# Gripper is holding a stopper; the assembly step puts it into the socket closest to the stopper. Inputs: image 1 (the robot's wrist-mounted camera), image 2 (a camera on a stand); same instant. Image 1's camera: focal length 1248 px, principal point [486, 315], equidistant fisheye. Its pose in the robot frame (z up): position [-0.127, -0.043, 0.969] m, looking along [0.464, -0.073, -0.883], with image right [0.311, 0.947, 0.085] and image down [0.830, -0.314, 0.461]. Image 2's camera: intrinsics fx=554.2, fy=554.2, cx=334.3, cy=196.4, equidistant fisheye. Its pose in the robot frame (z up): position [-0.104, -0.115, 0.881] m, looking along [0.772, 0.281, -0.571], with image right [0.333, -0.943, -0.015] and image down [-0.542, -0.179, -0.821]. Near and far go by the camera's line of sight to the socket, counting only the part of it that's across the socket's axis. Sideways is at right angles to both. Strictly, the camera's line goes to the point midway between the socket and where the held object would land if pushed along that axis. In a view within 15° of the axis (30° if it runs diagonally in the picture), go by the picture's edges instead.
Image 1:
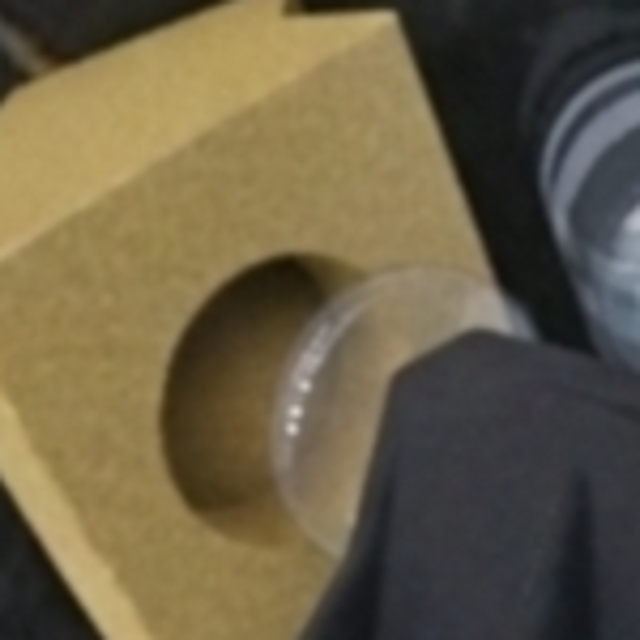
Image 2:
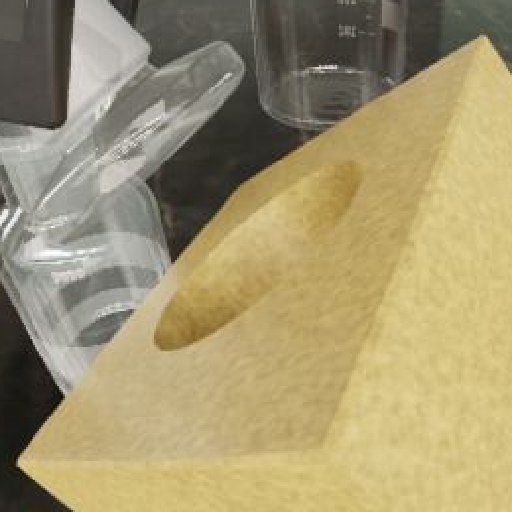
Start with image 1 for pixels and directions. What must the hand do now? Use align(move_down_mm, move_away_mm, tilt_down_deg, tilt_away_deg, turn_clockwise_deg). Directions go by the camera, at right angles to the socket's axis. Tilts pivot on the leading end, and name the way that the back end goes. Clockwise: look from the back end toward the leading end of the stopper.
align(2.9, -1.8, 0, 6, 0)
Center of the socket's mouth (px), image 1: [294, 402]
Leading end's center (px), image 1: [405, 419]
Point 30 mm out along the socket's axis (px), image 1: [440, 459]
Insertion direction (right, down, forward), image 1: [-0.67, -0.16, 0.73]
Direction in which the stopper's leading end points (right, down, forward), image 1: [-0.59, -0.11, 0.80]
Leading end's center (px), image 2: [149, 156]
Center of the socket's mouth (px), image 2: [252, 249]
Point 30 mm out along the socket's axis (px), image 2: [117, 89]
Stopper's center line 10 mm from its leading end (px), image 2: [103, 104]
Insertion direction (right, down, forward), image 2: [0.61, 0.75, 0.26]
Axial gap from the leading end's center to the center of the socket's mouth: 20 mm
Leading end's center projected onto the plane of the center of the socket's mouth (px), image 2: [237, 257]
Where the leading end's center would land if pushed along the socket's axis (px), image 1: [312, 386]
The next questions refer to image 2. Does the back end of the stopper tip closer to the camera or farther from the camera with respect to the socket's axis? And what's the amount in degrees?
6 degrees closer
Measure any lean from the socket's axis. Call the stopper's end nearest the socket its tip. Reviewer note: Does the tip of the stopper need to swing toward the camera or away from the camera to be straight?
The tip needs to swing 6° toward the camera.
